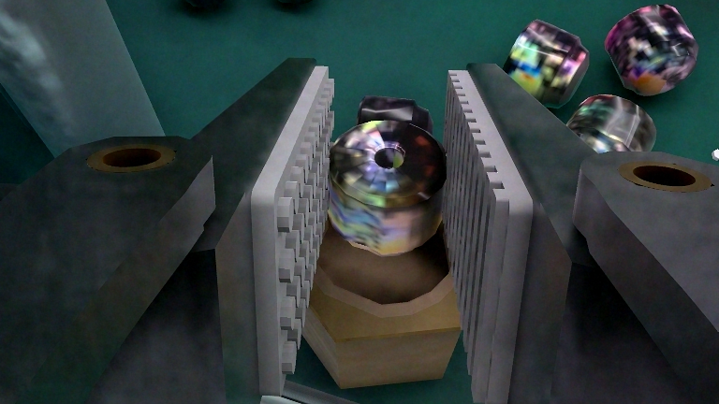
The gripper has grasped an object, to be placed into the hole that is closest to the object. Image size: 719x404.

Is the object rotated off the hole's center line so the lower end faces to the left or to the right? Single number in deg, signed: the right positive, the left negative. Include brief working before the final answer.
Lower end at [383, 226]
10 mm back along its center line: [386, 187]
If it were straight, that would be at [385, 196]
The difference has a component of 0.6 px to the right
At about 6.28 px/mm, that's 0.6 / 6.28 = 0.1 mm
Its rear end leans asin(0.1 / 10) = 1° that way, so its lower end points to the left
Final answer: -1
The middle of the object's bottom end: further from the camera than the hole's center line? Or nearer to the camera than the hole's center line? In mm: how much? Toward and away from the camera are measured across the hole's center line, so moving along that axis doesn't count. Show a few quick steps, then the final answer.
Lower end at [383, 226], hole at [385, 236]
Gap along the axis ≈ 2.6 mm
Pushed straight in, it lands at [383, 232]
Its miss has a component of 3.4 px further from the camera
Scale that way ≈ 5.11 px/mm
Offset = 3.4 / 5.11 = 0.7 mm
Final answer: Further, 0.7 mm
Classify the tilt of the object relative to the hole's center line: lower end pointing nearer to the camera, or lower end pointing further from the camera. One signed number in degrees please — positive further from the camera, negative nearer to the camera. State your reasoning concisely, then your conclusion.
Lower end at [383, 226]
10 mm back along its center line: [386, 187]
If it were straight, that would be at [385, 196]
The difference has a component of 10.7 px further from the camera
At about 5.4 px/mm, that's 10.7 / 5.4 = 2.0 mm
Its rear end leans asin(2.0 / 10) = 12° that way, so its lower end points nearer to the camera
Final answer: -12
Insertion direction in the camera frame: [0.00, 0.49, 0.87]
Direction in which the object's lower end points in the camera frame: [-0.02, 0.65, 0.76]
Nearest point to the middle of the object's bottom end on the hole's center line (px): [385, 229]
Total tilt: 11 degrees
